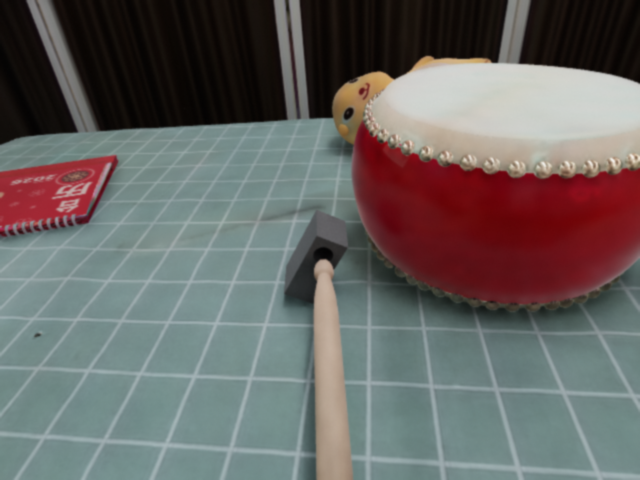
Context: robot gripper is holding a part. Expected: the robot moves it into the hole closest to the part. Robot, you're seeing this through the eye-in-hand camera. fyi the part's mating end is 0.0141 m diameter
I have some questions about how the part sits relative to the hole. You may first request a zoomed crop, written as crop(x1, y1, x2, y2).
crop(290, 230, 390, 330)
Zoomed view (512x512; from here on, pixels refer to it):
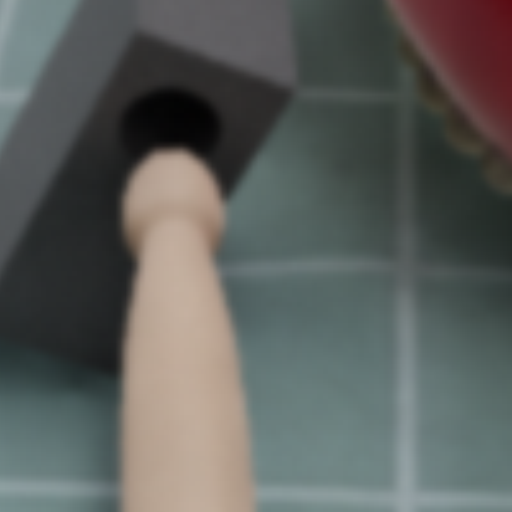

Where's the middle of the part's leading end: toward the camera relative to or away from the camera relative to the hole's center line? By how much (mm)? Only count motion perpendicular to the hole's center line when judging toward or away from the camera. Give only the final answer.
away, 4.9 mm

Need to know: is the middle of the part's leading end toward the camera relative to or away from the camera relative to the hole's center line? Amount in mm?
away, 4.9 mm

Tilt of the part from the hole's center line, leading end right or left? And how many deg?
left, 0.8°
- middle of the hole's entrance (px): (169, 130)
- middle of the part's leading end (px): (170, 166)
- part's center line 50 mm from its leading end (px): (183, 405)
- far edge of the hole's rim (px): (171, 170)
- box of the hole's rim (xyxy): [118, 89, 220, 170]
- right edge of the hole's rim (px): (221, 128)
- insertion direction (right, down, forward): [-0.01, -0.57, 0.82]
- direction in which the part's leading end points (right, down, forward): [-0.03, -0.55, 0.83]
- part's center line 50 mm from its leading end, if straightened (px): (177, 414)
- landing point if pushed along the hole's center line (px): (170, 157)
